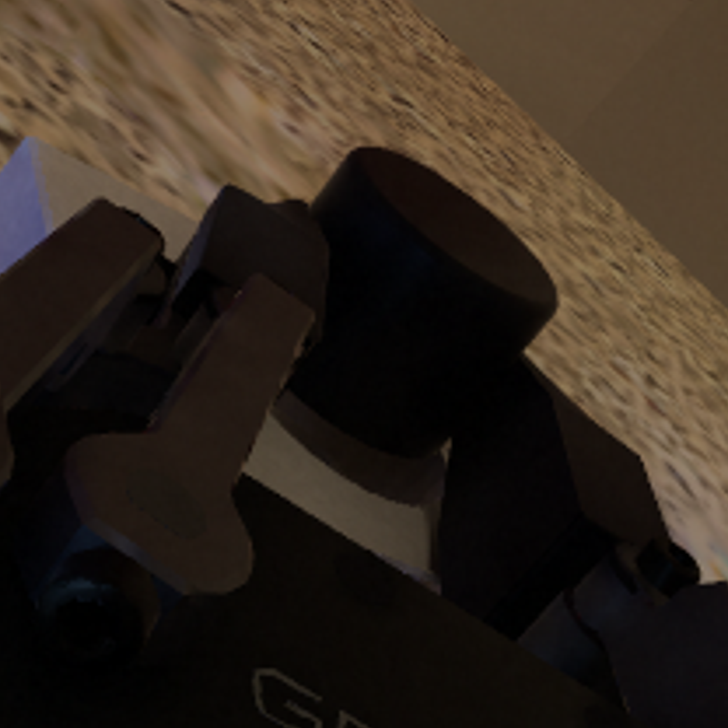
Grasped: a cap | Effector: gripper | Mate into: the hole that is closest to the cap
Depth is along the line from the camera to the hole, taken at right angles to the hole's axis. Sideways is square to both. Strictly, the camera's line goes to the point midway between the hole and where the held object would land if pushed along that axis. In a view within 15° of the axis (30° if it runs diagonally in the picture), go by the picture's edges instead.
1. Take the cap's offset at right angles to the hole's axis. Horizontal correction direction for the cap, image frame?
right
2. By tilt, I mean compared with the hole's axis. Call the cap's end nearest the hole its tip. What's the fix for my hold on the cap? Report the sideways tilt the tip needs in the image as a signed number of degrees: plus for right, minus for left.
-4°
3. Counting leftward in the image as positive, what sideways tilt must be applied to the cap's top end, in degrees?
-4°
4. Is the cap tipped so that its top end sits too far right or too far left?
left
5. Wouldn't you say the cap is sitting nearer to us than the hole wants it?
No
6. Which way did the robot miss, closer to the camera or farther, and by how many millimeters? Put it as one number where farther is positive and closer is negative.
+1.8 mm
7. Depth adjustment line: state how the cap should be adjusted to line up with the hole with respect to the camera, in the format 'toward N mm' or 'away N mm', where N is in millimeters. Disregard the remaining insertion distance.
toward 1.8 mm
